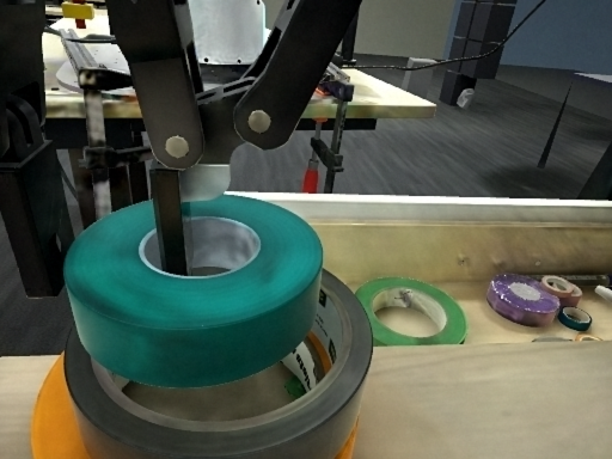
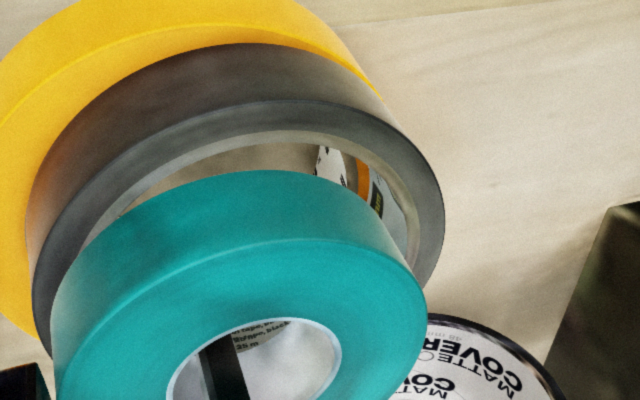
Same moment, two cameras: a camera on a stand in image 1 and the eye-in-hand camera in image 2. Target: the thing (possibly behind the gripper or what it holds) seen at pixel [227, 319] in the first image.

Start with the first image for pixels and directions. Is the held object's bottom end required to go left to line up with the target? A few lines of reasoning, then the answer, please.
Leading end at (204, 296), target at (227, 319)
Gap along the axis ≈ 7.8 mm
Pushed straight in, it lands at (205, 315)
Its miss has a component of 21.6 px left
Scale that way ≈ 3.12 px/mm
Offset = 21.6 / 3.12 = 6.9 mm
=> no
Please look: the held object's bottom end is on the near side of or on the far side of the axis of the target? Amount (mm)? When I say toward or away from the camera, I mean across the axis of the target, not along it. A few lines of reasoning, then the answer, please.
The first image: leading end at (204, 296), target at (227, 319)
The second image: leading end at (232, 305), target at (254, 280)
Let g be the gap along the axis, d the offset away from the first image's camera, and s the offset to the right in the first image
s ≈ -6.9 mm
In the first image it looks 7.7 mm out along the axis: 0.75 g + 0.66 d + 0.02 s = 7.7
In the second image it looks 3.1 mm out along the axis: 0.75 g - 0.65 d + 0.11 s = 3.1
Solving: g = 7.8 mm, d = 3.0 mm
=> far side, 3.0 mm
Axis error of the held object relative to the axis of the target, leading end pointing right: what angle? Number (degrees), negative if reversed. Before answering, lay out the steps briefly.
Leading end at (204, 296)
10 mm back along its center line: (203, 270)
If it were straight, that would be at (203, 270)
The difference has a component of 0.4 px left
At about 3.34 px/mm, that's 0.4 / 3.34 = 0.1 mm
Its back end leans asin(0.1 / 10) = 1° that way, so its leading end points right
=> 1
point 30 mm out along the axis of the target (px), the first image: (226, 241)
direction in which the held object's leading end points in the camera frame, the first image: [-0.07, 0.87, 0.49]
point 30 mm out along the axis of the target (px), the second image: (296, 387)
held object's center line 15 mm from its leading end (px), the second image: (250, 360)
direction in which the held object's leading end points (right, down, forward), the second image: [-0.33, -0.63, 0.71]
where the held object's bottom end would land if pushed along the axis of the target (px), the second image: (223, 279)
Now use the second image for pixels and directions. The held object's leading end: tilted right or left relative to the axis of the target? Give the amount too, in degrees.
right, 1°
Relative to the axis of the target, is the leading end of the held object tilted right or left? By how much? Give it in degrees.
right, 1°
